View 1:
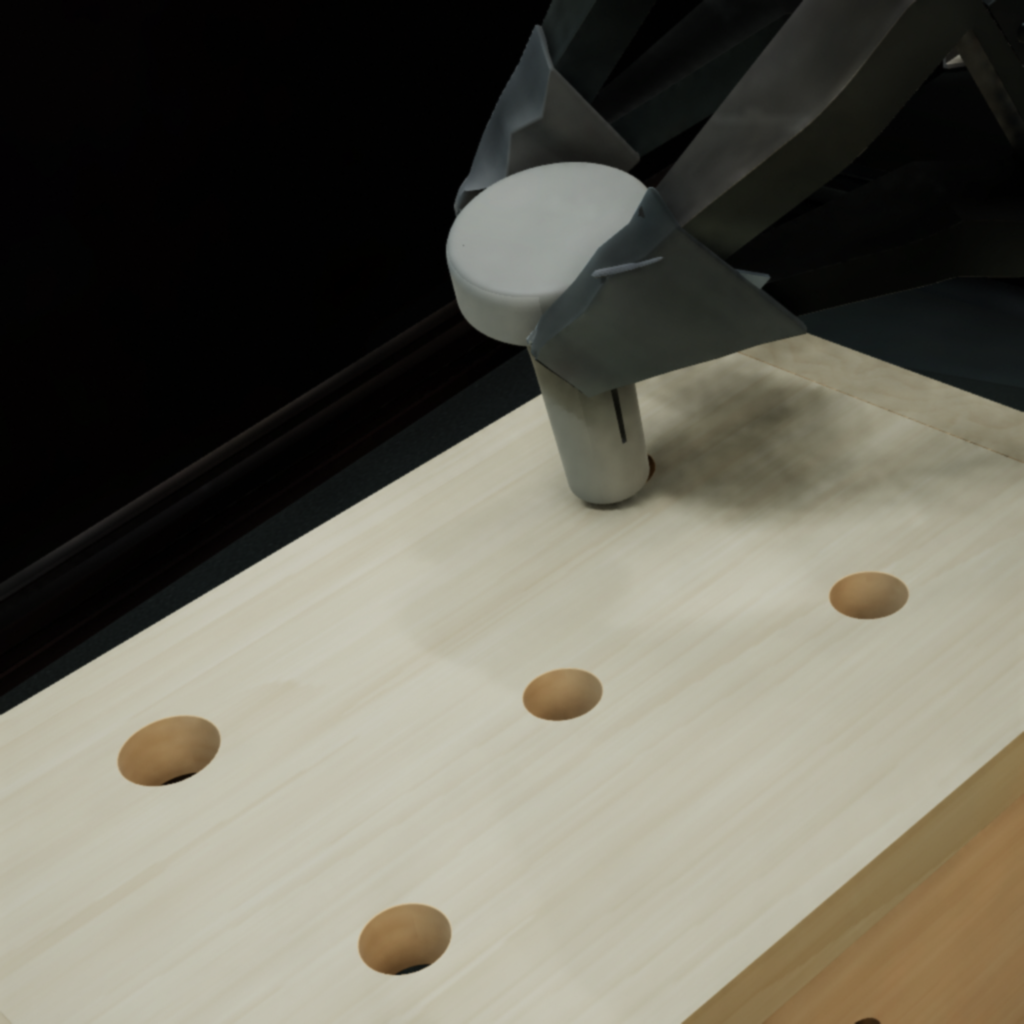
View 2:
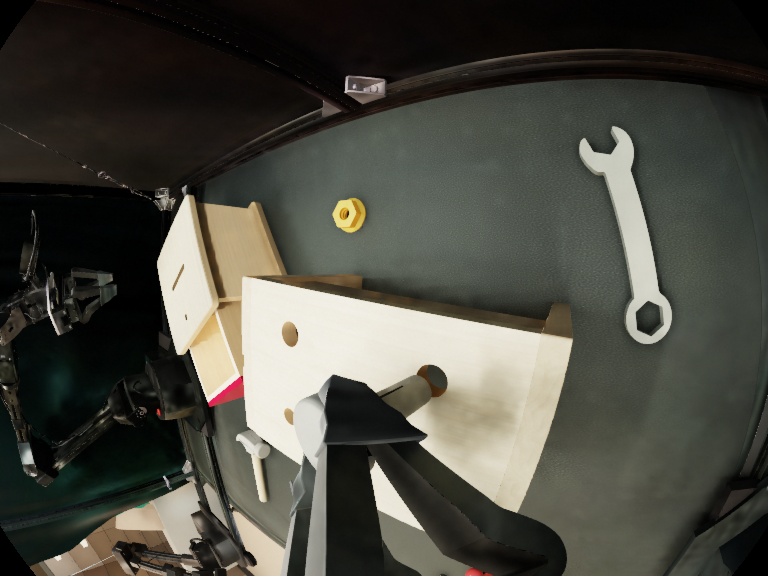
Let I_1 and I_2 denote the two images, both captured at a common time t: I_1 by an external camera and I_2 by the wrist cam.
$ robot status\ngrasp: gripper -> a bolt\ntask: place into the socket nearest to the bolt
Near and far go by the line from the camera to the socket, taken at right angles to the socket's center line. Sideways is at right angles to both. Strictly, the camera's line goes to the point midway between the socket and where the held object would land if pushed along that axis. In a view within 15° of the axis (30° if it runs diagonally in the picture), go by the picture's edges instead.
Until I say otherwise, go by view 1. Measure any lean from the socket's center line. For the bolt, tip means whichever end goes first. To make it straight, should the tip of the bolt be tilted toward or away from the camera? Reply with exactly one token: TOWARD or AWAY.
TOWARD
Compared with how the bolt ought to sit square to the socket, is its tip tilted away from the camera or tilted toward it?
Away from the camera
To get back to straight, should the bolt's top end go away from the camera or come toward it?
Away
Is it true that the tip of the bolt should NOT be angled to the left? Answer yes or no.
no
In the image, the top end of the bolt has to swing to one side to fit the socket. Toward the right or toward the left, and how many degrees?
Toward the right, 3°
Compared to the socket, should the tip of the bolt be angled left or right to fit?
Left.
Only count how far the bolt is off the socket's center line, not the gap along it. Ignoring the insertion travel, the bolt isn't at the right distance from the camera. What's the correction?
Move it farther from the camera.
